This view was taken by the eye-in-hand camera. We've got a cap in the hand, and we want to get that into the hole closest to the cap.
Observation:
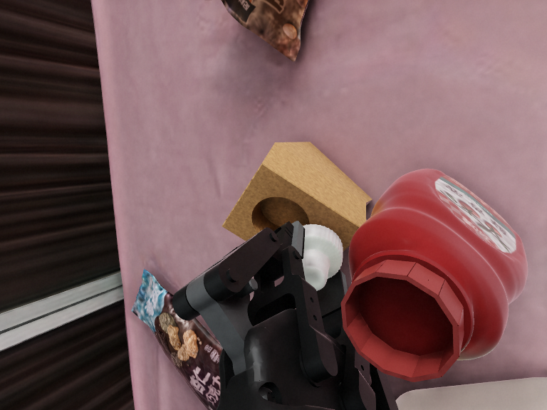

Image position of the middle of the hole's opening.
[280, 222]
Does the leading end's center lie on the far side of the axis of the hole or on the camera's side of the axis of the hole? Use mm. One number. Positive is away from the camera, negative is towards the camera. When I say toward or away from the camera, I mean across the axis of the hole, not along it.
+11
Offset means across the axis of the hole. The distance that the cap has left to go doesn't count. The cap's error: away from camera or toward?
Away from the camera.
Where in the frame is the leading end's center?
[314, 247]
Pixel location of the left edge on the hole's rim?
[251, 213]
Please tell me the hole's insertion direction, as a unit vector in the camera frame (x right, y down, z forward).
[0.24, -0.53, 0.81]
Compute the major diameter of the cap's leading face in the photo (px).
57
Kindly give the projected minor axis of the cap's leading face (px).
45
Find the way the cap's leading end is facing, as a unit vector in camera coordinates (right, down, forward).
[0.18, -0.49, 0.85]
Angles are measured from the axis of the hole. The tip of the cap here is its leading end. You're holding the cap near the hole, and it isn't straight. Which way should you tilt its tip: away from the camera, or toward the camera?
toward
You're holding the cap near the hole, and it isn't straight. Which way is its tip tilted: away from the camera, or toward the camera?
away
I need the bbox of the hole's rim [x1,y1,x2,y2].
[251, 196, 309, 245]
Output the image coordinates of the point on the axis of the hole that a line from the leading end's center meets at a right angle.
[279, 224]
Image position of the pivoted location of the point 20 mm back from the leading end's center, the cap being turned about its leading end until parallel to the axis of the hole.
[309, 267]
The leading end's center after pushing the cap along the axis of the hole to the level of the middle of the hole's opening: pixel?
[314, 245]
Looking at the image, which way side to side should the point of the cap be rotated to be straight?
Right
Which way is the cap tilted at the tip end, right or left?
Left
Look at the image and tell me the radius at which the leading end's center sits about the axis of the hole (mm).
30
